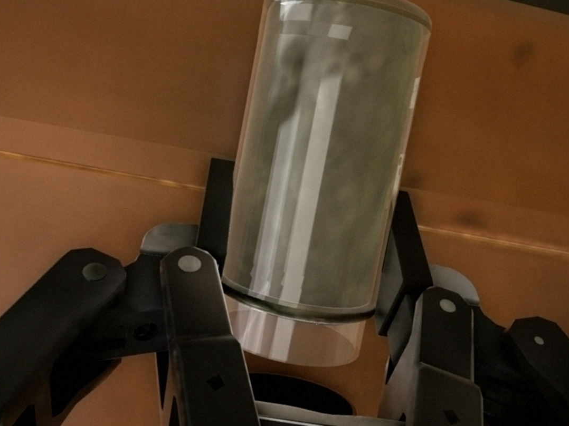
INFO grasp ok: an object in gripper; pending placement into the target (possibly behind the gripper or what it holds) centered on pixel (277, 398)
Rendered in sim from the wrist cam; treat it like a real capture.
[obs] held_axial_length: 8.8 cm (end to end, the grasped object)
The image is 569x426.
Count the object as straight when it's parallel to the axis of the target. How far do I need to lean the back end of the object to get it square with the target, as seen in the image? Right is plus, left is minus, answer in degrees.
-4°

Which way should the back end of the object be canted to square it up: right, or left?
It should be canted left.

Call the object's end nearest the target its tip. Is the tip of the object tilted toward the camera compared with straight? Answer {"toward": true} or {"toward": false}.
{"toward": false}

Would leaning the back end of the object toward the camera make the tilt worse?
Yes

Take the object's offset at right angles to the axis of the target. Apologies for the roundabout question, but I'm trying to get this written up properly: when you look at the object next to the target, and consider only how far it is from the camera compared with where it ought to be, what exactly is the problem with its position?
It's too close to the camera

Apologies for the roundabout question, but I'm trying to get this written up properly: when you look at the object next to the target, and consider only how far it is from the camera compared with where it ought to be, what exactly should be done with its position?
Move it farther from the camera
